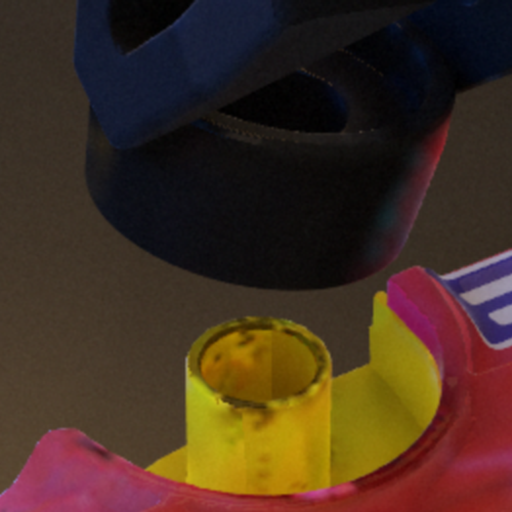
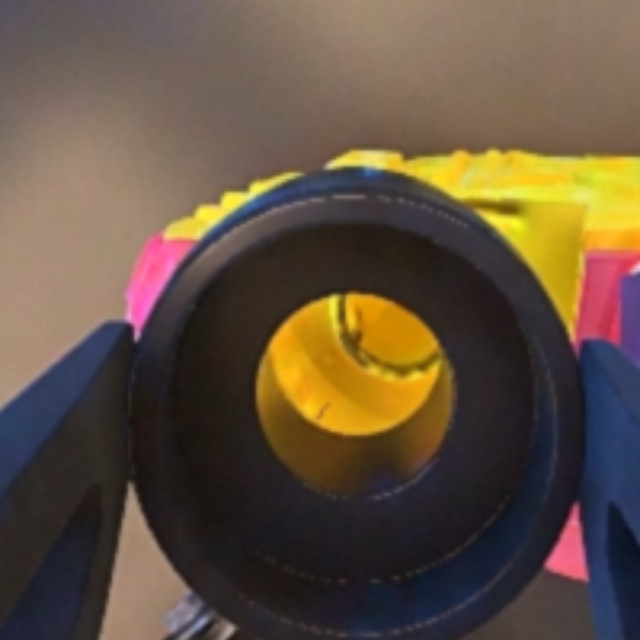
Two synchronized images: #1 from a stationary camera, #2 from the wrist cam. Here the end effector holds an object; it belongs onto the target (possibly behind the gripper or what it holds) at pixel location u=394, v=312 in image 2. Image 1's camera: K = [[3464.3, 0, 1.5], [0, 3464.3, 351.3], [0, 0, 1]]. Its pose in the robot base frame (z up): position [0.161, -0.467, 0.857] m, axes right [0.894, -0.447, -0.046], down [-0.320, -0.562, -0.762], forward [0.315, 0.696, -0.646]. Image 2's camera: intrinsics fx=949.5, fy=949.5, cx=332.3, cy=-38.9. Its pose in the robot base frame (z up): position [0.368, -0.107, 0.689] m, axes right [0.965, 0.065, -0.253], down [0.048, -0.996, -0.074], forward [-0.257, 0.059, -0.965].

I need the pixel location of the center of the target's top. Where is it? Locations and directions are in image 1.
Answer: [258, 361]
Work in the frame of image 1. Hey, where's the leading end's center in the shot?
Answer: [246, 198]
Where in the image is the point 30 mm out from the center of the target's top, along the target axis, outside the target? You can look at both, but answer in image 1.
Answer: [258, 188]
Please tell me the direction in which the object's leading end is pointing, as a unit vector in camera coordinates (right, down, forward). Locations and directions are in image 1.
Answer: [-0.16, 0.81, 0.56]
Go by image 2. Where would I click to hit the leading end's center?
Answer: [355, 345]
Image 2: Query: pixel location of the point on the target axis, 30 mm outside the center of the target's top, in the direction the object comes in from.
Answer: [346, 383]
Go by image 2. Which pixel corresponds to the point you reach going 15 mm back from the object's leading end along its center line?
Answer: [354, 393]
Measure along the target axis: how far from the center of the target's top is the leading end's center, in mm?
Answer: 26.2 mm
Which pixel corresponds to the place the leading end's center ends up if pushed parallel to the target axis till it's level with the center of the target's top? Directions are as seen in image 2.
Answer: [395, 290]
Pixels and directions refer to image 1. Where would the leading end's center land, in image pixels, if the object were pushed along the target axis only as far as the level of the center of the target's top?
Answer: [246, 347]
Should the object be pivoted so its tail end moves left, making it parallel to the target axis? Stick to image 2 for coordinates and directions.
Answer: yes
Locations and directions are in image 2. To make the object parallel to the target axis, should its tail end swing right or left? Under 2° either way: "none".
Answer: left
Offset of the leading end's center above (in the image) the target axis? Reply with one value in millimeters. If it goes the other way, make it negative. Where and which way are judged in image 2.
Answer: 3.3
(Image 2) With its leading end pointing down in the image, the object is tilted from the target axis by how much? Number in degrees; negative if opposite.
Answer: -1
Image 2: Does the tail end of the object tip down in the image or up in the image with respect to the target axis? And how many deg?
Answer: 1° down
